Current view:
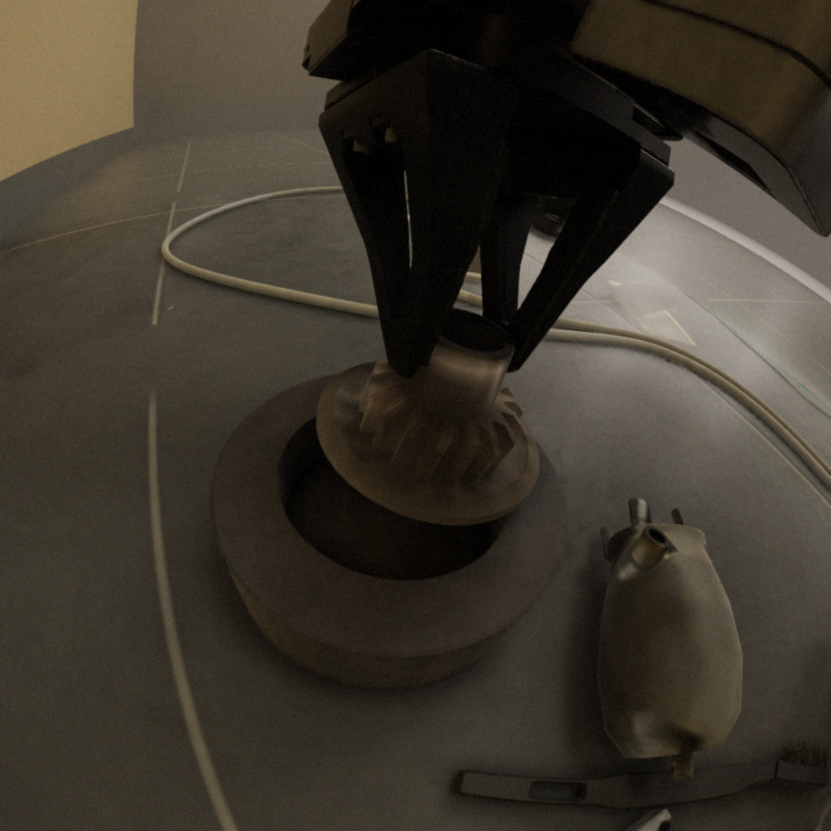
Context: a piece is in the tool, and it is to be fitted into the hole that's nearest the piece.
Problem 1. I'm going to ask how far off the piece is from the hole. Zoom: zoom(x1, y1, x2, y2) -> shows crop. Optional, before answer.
zoom(160, 290, 610, 740)
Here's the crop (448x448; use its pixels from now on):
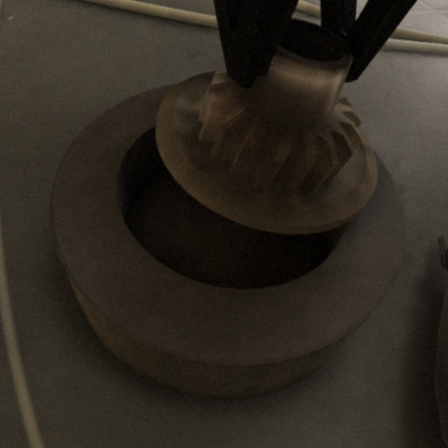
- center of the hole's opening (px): (233, 184)
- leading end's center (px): (266, 146)
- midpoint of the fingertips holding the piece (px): (296, 73)
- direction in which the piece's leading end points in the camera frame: [-0.24, 0.75, 0.61]
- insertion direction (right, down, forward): [-0.13, 0.75, 0.65]
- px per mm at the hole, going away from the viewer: 2.1
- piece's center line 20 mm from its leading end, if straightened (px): (275, 103)
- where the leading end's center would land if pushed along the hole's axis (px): (262, 165)

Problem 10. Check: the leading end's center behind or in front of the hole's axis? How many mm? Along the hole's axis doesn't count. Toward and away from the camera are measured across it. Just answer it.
12 mm behind

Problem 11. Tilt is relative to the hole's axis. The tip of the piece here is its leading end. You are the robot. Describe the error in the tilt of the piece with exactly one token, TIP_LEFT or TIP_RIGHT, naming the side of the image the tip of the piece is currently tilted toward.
TIP_LEFT

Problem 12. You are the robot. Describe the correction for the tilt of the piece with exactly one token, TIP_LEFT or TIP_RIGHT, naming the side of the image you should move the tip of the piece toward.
TIP_RIGHT

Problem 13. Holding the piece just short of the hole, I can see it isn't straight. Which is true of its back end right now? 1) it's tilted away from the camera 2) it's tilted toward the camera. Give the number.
1

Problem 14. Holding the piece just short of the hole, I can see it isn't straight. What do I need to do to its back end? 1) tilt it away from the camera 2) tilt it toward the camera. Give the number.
2
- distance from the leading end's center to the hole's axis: 15 mm
